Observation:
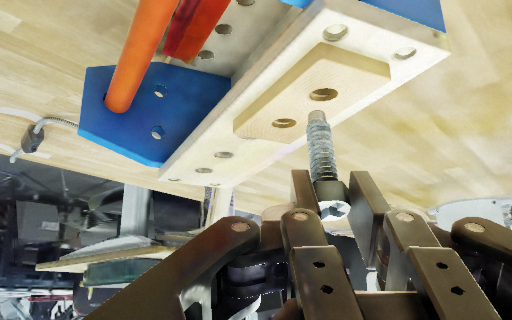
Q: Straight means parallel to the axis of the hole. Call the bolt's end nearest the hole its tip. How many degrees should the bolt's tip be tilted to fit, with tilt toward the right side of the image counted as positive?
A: 3°
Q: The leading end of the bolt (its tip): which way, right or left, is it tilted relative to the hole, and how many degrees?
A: Left, 3°
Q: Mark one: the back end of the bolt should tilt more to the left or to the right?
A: left
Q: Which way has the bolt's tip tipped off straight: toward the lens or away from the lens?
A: Away from the lens, by 15°.
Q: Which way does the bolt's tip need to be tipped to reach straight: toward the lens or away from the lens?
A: Toward the lens, by 15°.
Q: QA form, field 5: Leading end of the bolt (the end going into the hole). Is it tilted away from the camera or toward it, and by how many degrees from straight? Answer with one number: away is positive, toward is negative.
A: 15°
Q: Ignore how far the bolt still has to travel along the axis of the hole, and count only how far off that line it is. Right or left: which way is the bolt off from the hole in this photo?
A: It's off to the left.
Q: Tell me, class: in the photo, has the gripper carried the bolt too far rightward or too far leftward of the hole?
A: It has carried it too far leftward.
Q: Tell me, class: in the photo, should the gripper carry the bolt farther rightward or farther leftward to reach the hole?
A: It should carry it farther rightward.
